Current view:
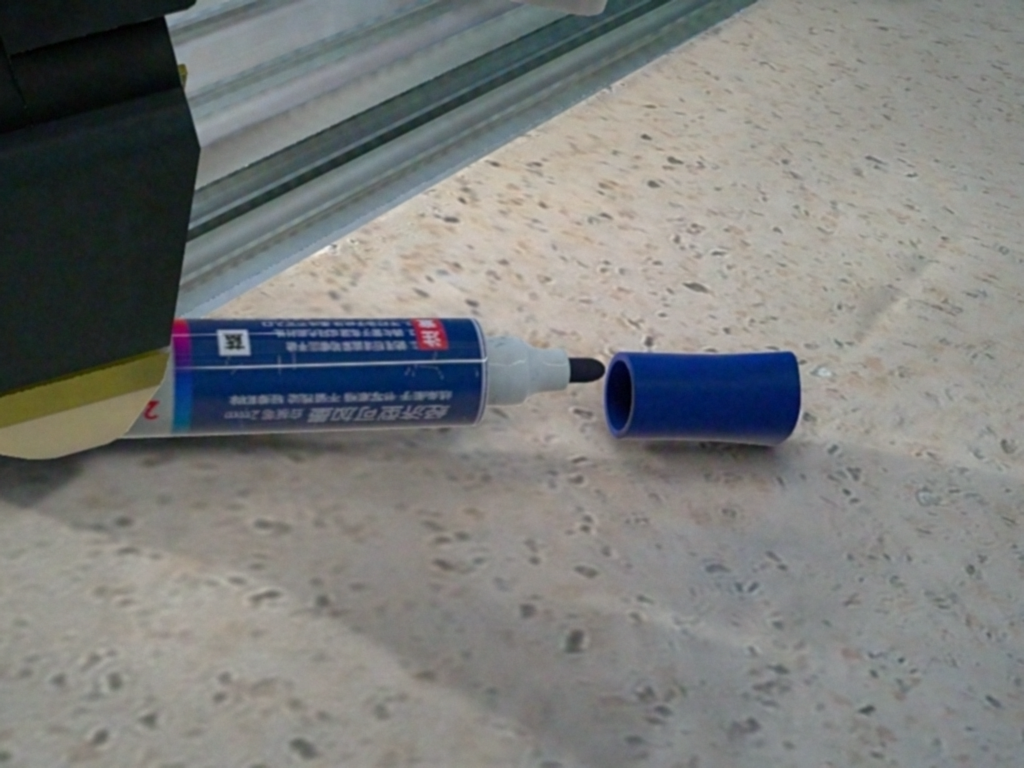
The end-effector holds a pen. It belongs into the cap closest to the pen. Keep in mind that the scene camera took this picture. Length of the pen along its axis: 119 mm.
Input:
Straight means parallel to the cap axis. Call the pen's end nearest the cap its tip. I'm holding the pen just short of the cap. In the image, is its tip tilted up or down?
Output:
Up
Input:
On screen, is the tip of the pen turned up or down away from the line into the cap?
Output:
up
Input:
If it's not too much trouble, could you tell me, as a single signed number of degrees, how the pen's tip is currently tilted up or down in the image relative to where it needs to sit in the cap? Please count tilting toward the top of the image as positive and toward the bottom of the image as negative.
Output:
+2°
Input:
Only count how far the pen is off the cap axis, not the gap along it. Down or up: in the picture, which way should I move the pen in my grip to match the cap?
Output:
down
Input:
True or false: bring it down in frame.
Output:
True
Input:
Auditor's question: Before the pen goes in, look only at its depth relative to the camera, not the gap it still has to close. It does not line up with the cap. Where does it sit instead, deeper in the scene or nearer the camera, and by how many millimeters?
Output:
Nearer the camera, 2.5 mm
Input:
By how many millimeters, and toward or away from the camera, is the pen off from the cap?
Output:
2.5 mm toward the camera.
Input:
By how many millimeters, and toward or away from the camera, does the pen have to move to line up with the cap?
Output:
2.5 mm away from the camera.
